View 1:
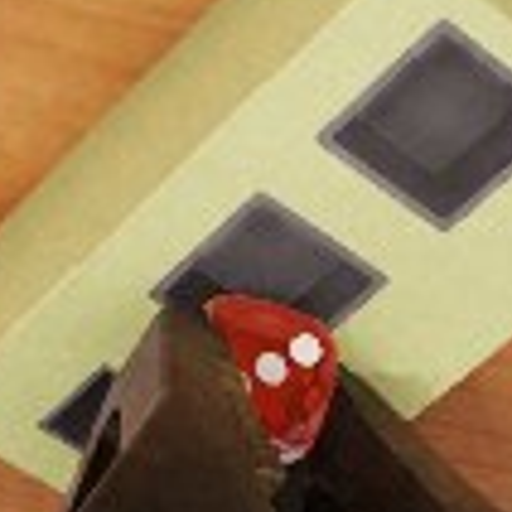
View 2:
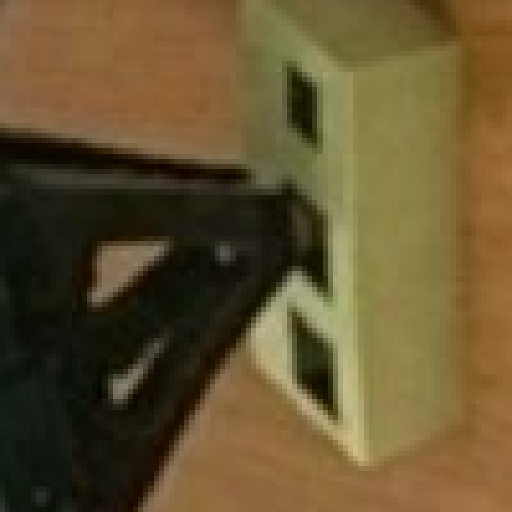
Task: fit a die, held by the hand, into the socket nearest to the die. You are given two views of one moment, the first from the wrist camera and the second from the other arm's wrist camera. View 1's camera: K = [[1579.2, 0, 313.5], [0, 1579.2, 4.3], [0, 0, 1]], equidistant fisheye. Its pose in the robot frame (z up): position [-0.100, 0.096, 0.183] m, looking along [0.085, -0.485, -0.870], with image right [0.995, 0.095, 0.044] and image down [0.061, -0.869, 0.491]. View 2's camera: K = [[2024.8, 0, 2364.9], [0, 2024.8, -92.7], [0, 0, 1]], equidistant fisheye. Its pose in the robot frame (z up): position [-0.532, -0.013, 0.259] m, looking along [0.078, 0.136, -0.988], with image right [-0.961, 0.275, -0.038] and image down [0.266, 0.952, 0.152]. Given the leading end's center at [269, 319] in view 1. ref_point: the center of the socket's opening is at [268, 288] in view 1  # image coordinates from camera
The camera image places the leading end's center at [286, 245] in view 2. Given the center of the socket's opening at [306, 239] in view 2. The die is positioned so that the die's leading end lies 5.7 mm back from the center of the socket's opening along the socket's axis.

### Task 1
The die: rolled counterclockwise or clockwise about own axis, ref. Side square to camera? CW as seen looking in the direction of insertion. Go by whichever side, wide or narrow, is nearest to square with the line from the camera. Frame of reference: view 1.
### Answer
clockwise
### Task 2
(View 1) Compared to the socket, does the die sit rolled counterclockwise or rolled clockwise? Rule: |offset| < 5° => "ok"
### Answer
counterclockwise
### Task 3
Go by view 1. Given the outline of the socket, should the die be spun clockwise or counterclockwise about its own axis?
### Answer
clockwise
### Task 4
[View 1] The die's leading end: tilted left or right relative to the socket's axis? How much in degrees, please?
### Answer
right, 16°
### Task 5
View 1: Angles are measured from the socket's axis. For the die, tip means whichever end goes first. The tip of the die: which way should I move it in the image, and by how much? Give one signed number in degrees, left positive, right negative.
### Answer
16°
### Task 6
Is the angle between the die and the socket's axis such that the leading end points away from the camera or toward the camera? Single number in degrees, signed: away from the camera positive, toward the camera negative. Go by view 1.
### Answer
-32
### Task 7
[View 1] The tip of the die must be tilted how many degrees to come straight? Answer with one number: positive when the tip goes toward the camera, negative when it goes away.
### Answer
-32°
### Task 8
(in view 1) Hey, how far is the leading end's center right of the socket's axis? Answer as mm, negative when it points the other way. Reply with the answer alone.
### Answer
-0.1
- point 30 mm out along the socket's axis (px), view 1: [274, 461]
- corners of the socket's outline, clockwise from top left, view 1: [161, 294], [261, 201], [376, 280], [275, 367]
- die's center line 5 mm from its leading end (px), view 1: [258, 357]
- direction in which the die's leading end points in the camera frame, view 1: [0.24, -0.85, 0.46]
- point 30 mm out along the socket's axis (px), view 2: [201, 278]
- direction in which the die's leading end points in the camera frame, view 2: [-0.04, 0.45, 0.89]
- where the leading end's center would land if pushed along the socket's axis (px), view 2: [305, 238]
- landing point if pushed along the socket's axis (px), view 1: [268, 289]
